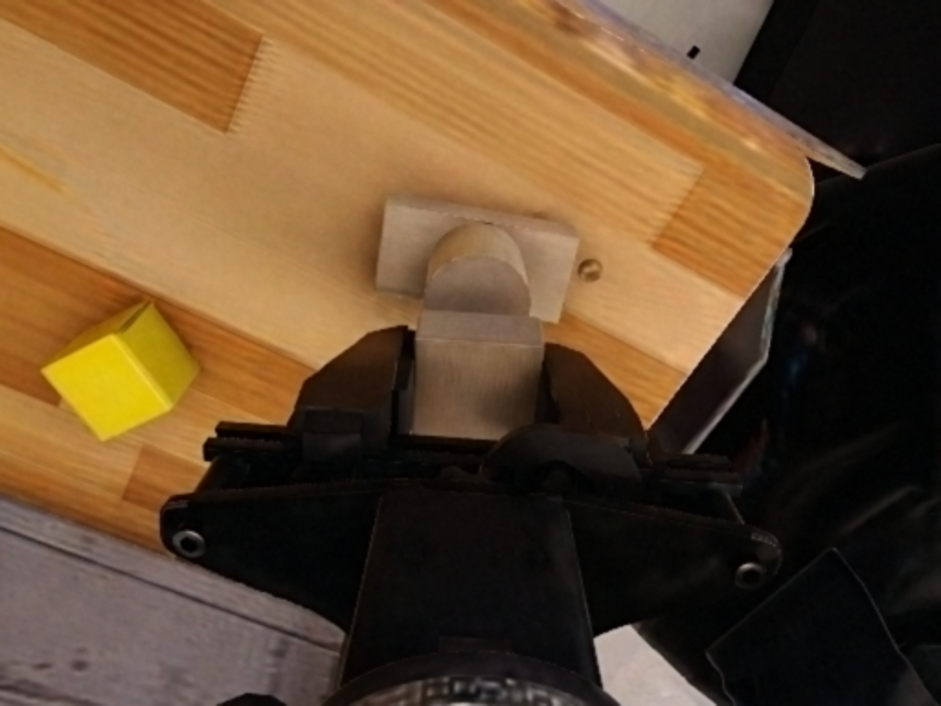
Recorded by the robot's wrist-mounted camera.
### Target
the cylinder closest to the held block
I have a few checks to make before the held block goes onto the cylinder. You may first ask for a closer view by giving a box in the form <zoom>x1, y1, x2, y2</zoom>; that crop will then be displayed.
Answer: <zoom>320, 210, 580, 470</zoom>
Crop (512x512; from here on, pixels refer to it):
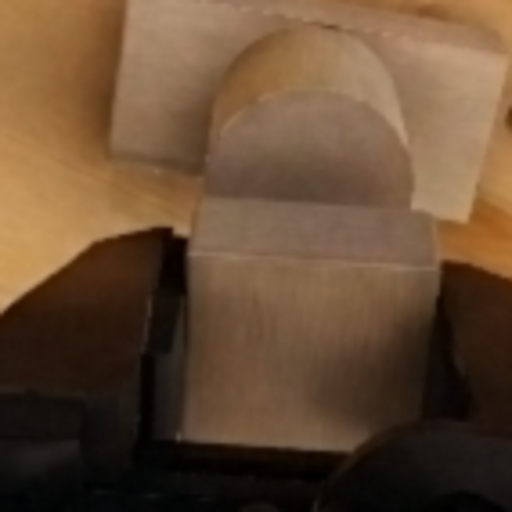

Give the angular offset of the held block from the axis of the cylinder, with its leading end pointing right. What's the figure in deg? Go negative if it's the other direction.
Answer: 2
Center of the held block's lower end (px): (306, 304)

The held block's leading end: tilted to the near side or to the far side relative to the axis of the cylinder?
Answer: Near side

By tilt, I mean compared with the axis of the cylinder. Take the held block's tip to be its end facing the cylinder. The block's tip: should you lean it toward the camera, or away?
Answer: away
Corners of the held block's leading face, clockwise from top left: (195, 192), (435, 208), (408, 407), (188, 392)
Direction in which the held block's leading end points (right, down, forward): [0.02, -0.52, 0.85]

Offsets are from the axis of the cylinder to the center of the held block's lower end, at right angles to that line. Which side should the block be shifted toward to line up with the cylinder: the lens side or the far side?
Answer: the lens side

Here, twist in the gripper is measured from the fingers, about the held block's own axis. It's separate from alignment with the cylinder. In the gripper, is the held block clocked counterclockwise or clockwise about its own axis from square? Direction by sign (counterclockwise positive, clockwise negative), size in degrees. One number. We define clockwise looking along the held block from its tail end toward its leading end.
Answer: 0
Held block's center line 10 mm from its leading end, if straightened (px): (307, 341)
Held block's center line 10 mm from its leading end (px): (305, 347)
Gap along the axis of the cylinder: 18.1 mm
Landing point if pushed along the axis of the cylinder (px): (304, 246)
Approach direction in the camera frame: [-0.01, -0.44, 0.90]
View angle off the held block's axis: 32°

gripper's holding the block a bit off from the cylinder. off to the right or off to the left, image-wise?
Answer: to the left

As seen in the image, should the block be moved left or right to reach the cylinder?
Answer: Right
